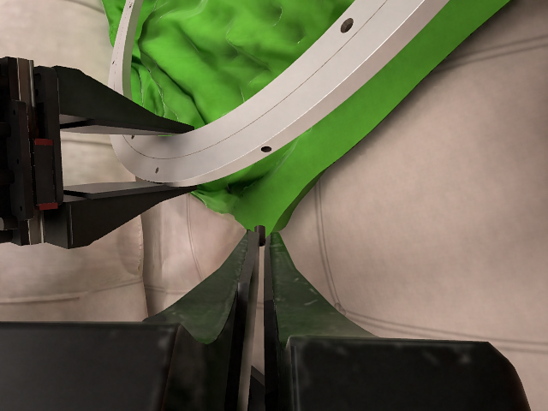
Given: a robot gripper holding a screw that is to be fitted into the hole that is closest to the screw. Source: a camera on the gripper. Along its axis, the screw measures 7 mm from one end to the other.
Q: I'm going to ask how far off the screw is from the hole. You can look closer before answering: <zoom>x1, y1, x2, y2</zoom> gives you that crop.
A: <zoom>180, 110, 350, 280</zoom>
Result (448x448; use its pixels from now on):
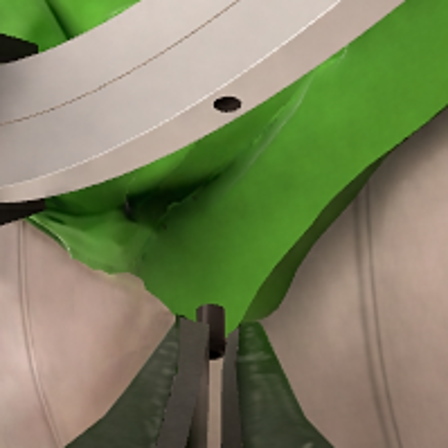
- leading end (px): [210, 310]
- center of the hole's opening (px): [227, 104]
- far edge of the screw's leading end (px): [210, 316]
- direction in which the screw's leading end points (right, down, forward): [-0.03, -0.87, 0.49]
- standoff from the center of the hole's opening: 32.8 mm
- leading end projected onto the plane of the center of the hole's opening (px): [206, 120]

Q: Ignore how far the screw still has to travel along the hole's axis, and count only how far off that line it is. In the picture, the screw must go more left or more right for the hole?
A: More right

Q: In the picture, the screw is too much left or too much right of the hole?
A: Too much left

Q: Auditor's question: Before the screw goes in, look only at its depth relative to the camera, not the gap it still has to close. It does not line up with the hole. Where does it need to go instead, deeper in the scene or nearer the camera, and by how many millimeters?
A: Nearer the camera, 4.4 mm

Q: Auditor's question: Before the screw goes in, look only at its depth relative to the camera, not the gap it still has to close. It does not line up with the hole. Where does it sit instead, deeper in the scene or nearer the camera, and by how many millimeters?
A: Deeper in the scene, 4.4 mm

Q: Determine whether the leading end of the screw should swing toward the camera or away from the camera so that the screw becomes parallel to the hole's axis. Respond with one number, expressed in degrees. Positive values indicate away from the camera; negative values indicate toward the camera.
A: -3.5
